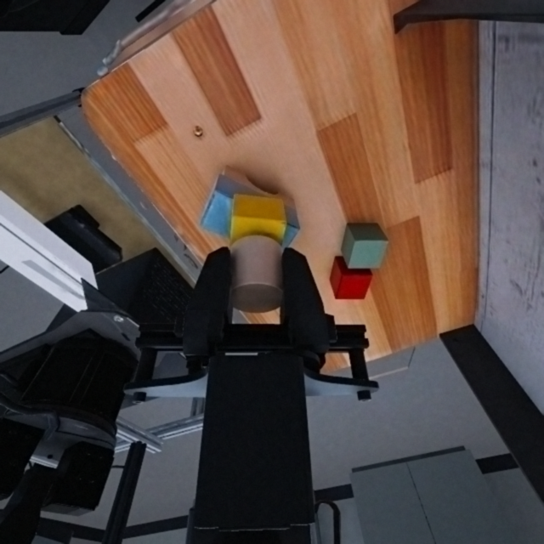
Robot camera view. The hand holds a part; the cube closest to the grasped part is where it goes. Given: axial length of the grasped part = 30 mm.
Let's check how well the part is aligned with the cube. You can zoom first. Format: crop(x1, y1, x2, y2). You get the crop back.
crop(180, 200, 300, 320)
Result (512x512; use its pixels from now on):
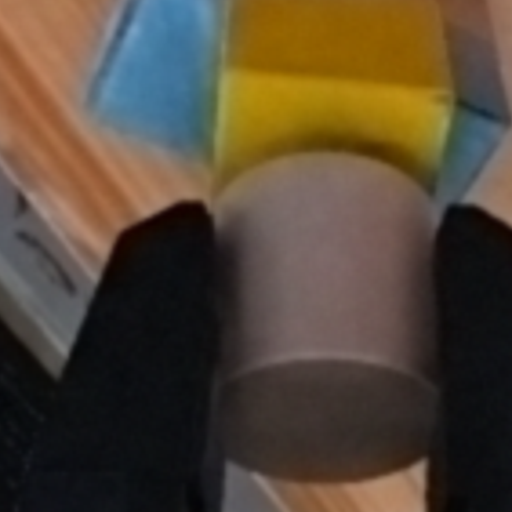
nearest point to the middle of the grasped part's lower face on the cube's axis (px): x=327, y=203
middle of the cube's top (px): x=326, y=180
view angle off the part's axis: 50 degrees
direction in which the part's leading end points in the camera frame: [-0.02, -0.81, 0.59]
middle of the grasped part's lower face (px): x=324, y=224
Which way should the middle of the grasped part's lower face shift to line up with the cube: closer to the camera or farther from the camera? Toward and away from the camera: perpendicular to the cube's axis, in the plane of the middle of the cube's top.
closer
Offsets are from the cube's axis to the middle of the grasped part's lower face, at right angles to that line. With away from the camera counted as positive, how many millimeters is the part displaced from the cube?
3.2 mm
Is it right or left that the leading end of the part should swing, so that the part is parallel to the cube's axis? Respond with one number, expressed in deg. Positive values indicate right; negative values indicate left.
-1
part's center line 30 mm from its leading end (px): x=322, y=424
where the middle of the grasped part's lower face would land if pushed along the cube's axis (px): x=323, y=200
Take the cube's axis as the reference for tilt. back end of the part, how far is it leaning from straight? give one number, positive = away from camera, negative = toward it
+14°
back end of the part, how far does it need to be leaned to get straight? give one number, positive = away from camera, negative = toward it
-14°
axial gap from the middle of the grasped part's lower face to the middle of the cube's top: 5.4 mm
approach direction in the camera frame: [-0.05, -0.64, 0.77]
